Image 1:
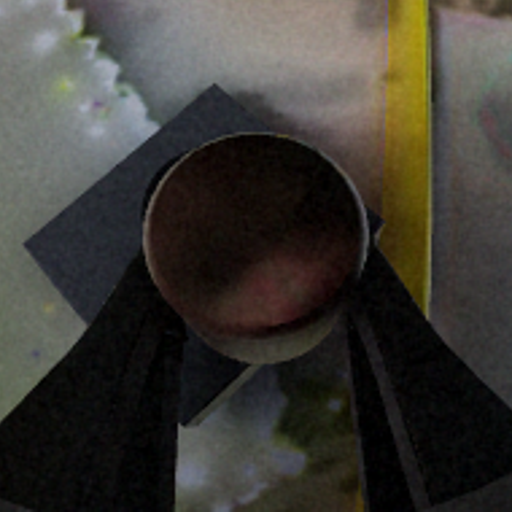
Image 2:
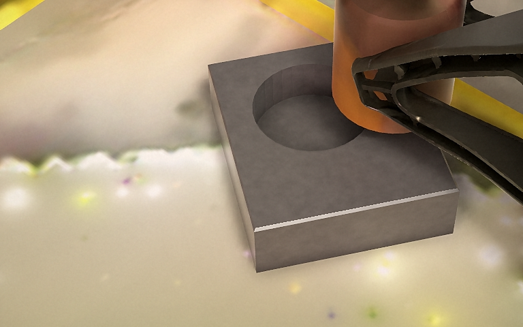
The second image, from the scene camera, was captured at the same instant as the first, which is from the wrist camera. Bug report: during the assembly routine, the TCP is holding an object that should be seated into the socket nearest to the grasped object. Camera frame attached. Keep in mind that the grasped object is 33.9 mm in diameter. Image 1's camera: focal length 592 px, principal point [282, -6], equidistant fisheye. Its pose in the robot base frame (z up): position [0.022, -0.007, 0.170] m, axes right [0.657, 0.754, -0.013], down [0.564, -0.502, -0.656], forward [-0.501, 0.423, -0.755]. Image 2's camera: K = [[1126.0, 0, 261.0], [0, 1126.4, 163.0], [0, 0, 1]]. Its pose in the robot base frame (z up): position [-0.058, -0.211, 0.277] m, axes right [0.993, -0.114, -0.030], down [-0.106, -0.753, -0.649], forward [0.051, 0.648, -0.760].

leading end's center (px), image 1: [262, 284]
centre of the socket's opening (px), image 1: [214, 210]
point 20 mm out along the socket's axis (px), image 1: [203, 176]
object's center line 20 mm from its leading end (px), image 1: [258, 259]
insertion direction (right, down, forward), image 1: [0.01, 0.66, 0.75]
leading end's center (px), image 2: [391, 89]
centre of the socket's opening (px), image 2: [312, 106]
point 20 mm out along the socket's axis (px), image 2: [312, 56]
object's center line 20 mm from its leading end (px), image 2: [396, 37]
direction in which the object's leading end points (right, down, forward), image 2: [0.02, 0.66, 0.75]
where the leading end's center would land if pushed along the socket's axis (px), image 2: [390, 107]
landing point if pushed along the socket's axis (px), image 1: [263, 291]
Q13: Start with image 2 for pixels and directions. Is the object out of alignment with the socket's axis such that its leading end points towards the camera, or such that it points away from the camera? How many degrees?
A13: 1 deg towards
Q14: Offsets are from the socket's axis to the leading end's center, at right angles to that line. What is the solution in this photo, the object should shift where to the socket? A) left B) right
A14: A
